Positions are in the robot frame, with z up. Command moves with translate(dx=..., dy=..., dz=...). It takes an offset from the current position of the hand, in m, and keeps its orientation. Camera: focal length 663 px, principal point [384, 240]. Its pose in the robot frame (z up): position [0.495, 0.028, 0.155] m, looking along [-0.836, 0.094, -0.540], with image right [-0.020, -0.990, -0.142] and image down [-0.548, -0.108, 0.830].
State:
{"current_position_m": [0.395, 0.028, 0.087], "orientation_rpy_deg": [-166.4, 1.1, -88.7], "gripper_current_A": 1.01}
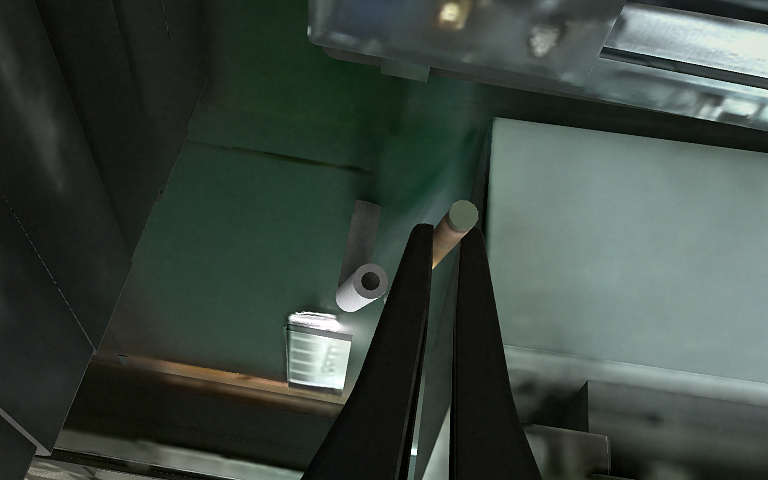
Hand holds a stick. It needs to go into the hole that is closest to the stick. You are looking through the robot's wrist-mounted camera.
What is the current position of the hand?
[0.395, 0.028, 0.087]
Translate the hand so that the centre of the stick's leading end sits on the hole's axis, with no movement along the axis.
translate(dx=0.003, dy=0.005, dz=-0.005)
